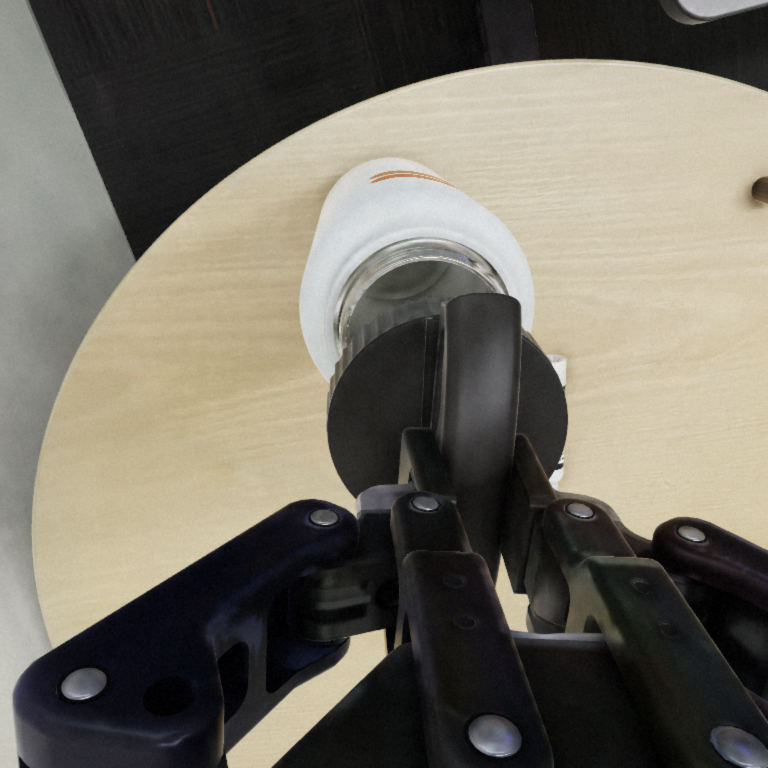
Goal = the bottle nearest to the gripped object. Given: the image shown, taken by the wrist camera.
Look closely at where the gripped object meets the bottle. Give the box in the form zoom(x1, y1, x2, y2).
zoom(230, 240, 610, 620)
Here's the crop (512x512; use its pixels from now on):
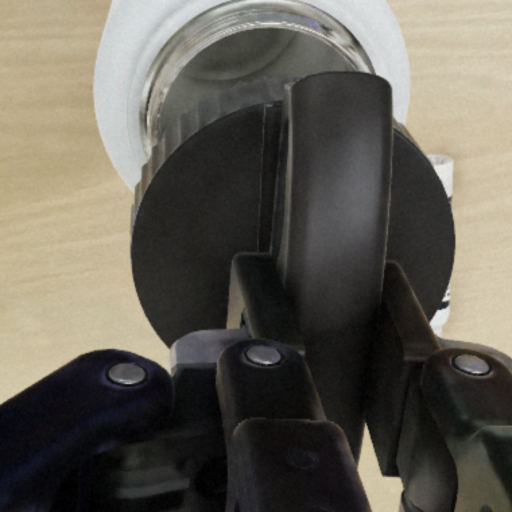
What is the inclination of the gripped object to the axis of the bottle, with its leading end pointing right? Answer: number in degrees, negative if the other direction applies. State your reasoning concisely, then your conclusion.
Leading end at [283, 221]
50 mm back along its center line: [314, 323]
If it were straight, that would be at [317, 329]
The difference has a component of 1.2 px left
At about 5.62 px/mm, that's 1.2 / 5.62 = 0.2 mm
Its tail end leans asin(0.2 / 50) = 0° that way
Final answer: 0
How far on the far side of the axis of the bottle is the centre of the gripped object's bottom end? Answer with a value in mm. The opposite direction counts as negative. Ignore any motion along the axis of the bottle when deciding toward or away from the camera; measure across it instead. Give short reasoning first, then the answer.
Leading end at [283, 221], bottle at [266, 136]
Gap along the axis ≈ 25.3 mm
Pushed straight on, it lands at [270, 182]
Its miss has a component of 45.9 px away from the camera
Scale that way ≈ 3.76 px/mm
Offset = 45.9 / 3.76 = 12.2 mm
Final answer: 12.2
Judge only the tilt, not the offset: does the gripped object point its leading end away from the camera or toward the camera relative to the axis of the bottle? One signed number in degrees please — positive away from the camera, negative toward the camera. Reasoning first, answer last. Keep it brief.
Leading end at [283, 221]
50 mm back along its center line: [314, 323]
If it were straight, that would be at [317, 329]
The difference has a component of 6.4 px toward the camera
At about 4.91 px/mm, that's 6.4 / 4.91 = 1.3 mm
Its tail end leans asin(1.3 / 50) = 1° that way, so its leading end points away from the camera
Final answer: 1
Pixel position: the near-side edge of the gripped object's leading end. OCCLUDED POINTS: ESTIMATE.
[235, 80]
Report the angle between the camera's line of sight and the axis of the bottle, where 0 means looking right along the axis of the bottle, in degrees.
19
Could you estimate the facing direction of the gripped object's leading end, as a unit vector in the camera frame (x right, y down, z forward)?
[-0.04, -0.34, 0.94]
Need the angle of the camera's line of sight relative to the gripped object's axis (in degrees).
22
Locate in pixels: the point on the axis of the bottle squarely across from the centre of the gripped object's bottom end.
[278, 170]
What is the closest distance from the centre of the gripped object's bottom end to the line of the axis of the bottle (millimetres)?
12.5
